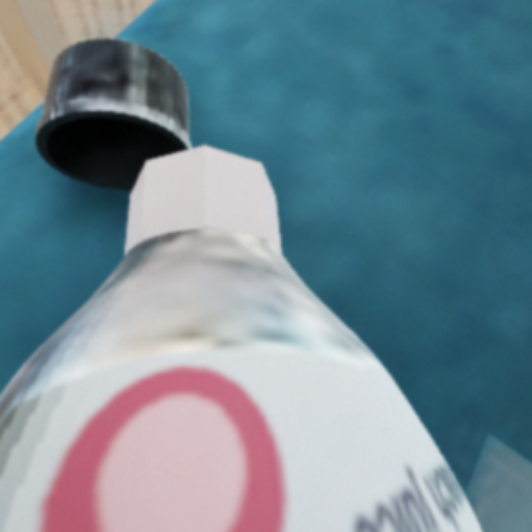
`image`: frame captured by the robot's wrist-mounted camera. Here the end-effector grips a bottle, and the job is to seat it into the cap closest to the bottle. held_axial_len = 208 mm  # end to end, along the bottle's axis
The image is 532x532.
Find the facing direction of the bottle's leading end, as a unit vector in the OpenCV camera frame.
[-0.05, -0.89, 0.46]
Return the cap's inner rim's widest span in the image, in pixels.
138 px
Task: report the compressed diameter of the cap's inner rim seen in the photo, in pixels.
68 px
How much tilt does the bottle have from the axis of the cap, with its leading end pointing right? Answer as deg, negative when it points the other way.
1
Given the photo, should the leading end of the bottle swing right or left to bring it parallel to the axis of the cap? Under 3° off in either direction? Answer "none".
none
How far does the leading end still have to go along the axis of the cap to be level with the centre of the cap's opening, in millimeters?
14.2 mm
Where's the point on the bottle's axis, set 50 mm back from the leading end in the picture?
(206, 494)
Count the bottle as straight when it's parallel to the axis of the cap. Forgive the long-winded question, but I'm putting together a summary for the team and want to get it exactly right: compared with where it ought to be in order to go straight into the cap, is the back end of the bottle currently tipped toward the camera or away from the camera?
Toward
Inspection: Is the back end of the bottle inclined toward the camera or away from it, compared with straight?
The back end is inclined 9° toward the camera.
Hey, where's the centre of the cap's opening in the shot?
(117, 157)
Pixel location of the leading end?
(204, 195)
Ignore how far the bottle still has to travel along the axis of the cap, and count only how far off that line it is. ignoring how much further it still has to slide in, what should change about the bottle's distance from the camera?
make it farther
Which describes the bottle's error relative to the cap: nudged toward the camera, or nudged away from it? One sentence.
It's nudged toward the camera.
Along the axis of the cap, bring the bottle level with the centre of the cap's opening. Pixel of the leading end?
(203, 132)
